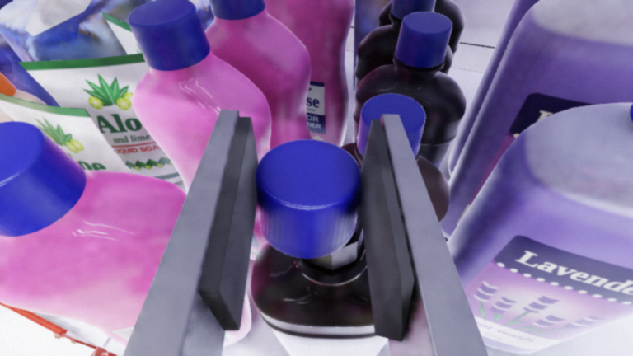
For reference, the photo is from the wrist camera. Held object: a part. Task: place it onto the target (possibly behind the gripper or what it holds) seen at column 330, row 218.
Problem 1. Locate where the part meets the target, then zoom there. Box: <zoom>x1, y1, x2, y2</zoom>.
<zoom>210, 120, 410, 320</zoom>
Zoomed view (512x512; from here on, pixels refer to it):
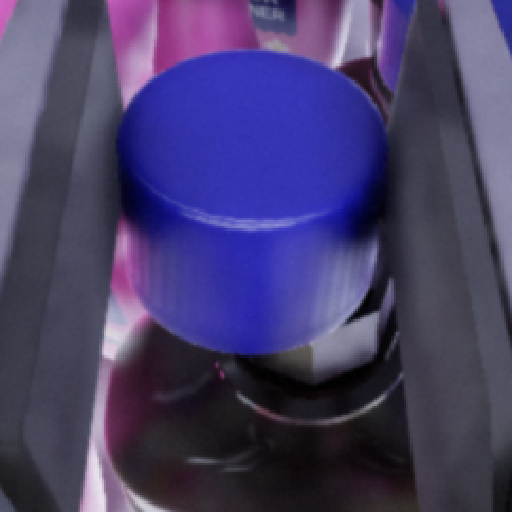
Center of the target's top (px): (309, 253)
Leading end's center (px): (250, 248)
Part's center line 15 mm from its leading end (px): (253, 153)
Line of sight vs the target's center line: 31°
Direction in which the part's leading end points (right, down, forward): [-0.04, 0.73, 0.68]
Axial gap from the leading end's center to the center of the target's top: 10.4 mm
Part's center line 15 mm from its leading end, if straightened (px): (240, 169)
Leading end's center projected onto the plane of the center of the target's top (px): (255, 292)
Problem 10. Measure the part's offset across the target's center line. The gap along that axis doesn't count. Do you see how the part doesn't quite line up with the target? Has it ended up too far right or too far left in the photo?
It's ended up too far left.
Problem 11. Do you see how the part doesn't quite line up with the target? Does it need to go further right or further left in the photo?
It needs to go further right.
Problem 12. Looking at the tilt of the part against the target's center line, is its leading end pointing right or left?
Left
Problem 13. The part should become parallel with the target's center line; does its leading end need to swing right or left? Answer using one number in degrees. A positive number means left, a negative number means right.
-5
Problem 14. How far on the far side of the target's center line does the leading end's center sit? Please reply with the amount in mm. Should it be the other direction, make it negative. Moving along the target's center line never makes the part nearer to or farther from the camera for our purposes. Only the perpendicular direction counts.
-5.2
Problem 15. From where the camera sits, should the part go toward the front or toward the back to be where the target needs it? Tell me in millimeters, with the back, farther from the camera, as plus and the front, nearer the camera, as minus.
+5.2 mm
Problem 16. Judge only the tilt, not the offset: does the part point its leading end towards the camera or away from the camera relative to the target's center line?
Towards
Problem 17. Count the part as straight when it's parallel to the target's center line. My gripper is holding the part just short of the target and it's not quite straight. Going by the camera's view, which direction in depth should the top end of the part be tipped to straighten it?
Toward the camera
